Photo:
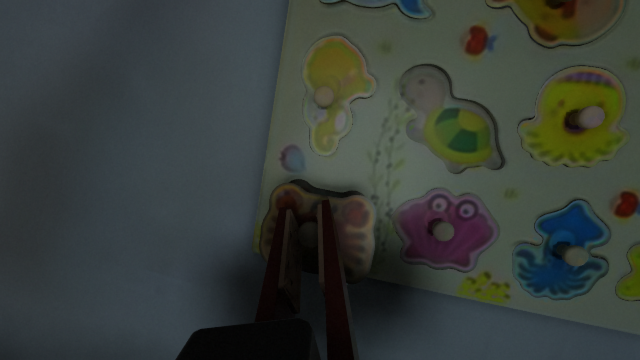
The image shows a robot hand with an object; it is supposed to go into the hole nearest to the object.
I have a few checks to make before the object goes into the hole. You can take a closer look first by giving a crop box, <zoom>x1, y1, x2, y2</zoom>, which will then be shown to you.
<zoom>190, 120, 380, 310</zoom>
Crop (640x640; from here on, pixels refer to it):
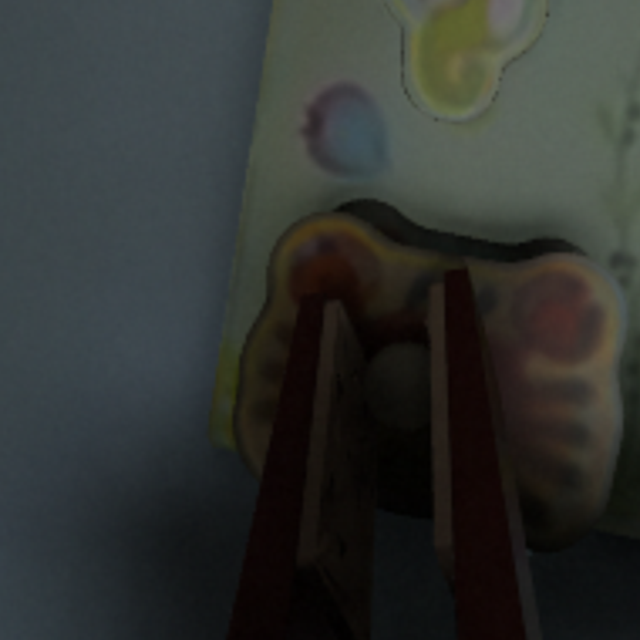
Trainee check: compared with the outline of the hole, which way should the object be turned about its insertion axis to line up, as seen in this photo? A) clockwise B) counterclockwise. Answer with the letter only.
A
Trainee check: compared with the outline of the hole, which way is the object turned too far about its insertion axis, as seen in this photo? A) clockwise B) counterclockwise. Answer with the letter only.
B
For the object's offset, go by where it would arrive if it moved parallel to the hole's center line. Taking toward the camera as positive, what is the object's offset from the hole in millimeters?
3 mm
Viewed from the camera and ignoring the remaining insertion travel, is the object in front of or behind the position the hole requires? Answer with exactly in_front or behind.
in_front
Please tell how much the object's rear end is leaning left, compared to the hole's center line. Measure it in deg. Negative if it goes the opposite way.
7
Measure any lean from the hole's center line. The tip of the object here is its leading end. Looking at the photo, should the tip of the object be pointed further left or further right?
It should be pointed further left.
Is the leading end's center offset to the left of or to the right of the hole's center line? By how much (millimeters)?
0 mm
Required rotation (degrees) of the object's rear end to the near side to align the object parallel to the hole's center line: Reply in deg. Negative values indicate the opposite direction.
-13
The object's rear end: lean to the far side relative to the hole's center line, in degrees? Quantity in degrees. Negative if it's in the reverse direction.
-13
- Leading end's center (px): [431, 371]
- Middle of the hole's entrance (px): [444, 327]
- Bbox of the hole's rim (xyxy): [292, 199, 598, 454]
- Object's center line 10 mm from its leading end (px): [421, 376]
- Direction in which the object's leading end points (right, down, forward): [0.14, 0.12, 0.98]
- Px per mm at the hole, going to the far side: 4.9
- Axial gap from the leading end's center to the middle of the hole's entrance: 35 mm
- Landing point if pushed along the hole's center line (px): [449, 314]
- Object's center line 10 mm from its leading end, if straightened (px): [424, 393]
